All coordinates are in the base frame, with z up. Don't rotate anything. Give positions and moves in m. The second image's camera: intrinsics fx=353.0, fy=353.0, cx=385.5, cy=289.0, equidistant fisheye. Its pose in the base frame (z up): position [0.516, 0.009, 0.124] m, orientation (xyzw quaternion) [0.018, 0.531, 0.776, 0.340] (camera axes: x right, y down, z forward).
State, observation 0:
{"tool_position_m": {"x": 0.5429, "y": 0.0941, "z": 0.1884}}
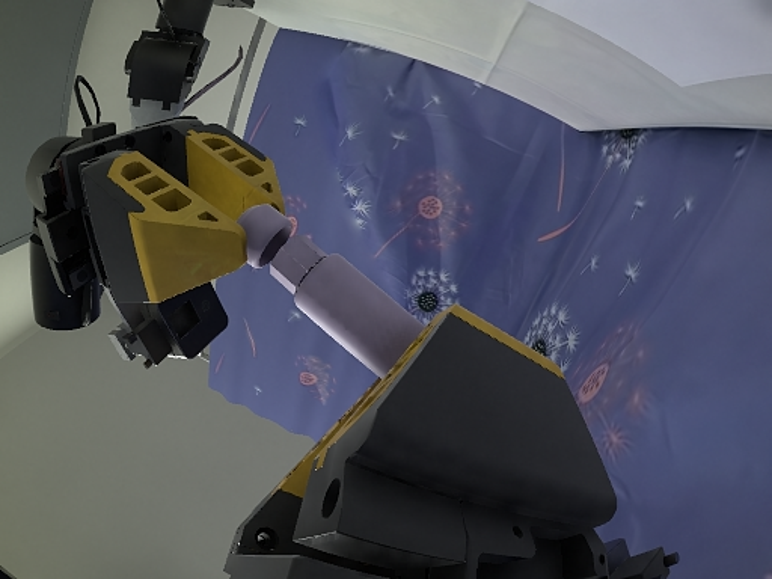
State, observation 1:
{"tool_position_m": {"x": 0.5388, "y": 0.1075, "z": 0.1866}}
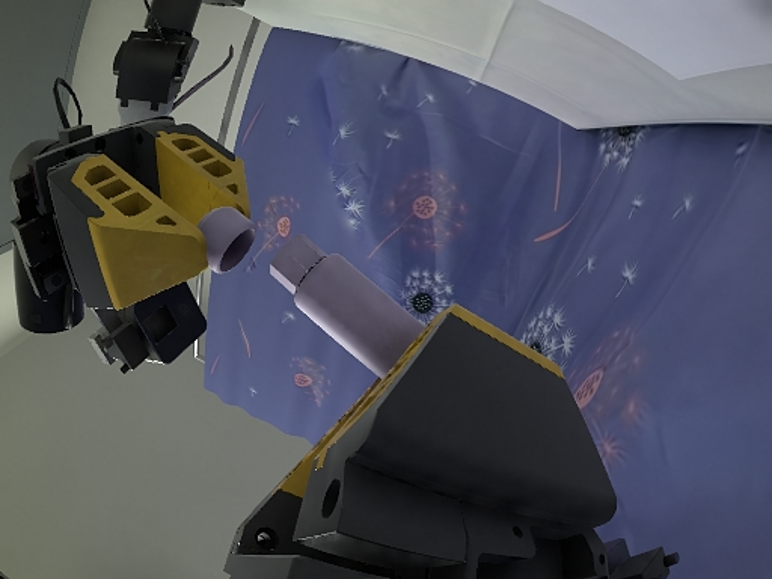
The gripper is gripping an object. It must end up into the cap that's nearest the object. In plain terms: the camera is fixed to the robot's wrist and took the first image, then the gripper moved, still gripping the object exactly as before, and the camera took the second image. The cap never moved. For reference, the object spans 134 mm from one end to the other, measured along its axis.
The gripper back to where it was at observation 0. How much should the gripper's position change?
{"x": 0.0041, "y": -0.0134, "z": 0.0018}
